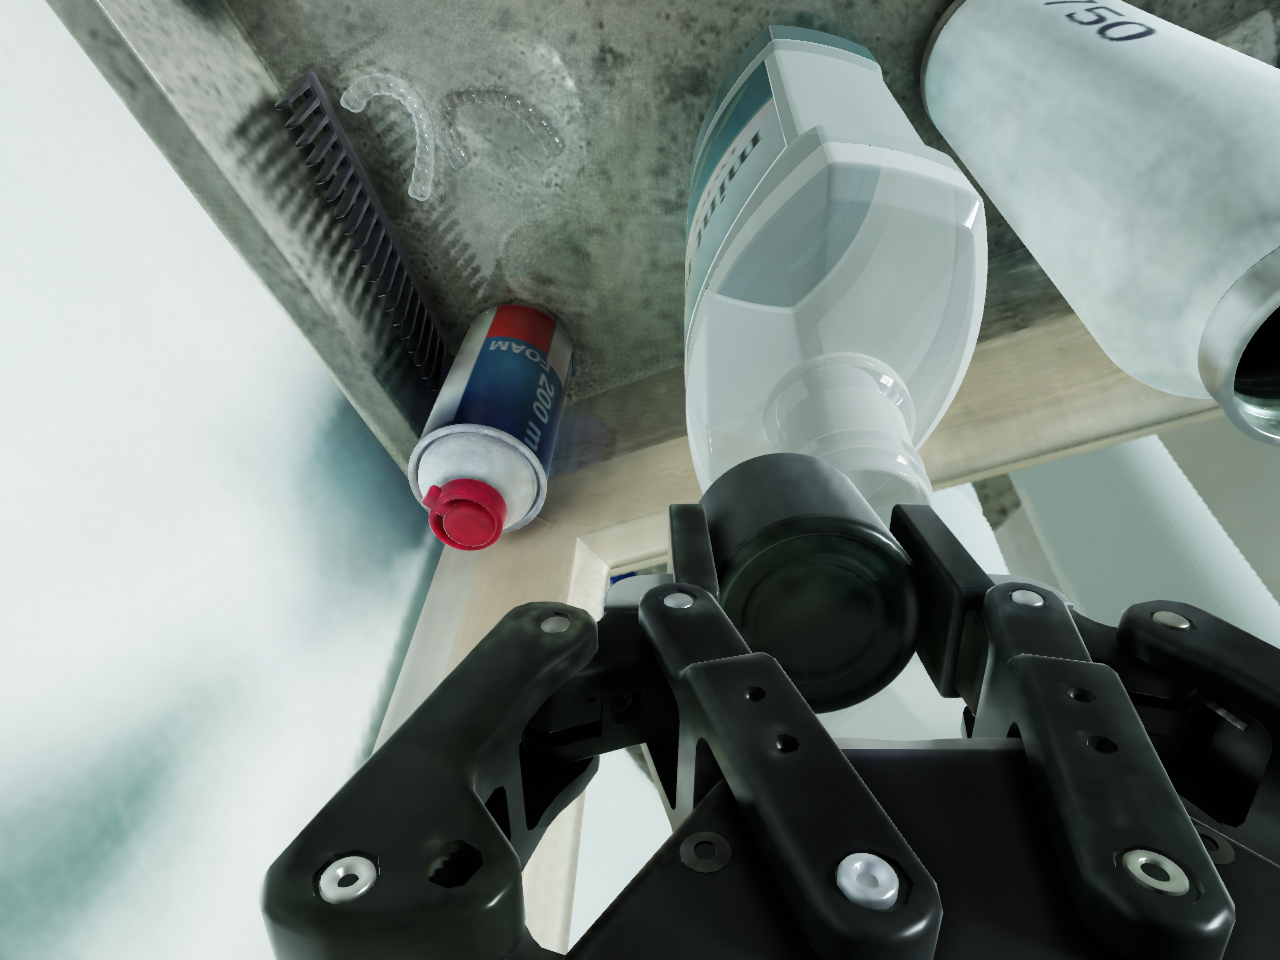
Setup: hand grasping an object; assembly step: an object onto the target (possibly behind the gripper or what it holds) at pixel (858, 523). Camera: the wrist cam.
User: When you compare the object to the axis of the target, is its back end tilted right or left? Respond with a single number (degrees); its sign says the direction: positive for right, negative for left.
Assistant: 8
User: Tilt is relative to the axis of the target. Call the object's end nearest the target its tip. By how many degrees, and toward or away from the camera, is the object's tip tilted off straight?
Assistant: 20 degrees, away from the camera.
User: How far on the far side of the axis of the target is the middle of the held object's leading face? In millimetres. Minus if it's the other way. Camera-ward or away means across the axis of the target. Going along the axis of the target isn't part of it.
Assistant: -7.1
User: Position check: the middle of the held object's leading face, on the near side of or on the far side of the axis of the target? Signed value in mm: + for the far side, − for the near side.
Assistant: -7.1
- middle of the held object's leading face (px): (778, 537)
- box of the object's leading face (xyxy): [688, 452, 868, 618]
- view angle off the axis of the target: 44 degrees
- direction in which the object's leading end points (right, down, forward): [-0.01, -0.31, 0.95]
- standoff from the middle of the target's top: 8.1 mm
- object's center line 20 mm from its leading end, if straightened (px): (785, 603)
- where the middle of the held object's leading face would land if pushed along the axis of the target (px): (775, 514)
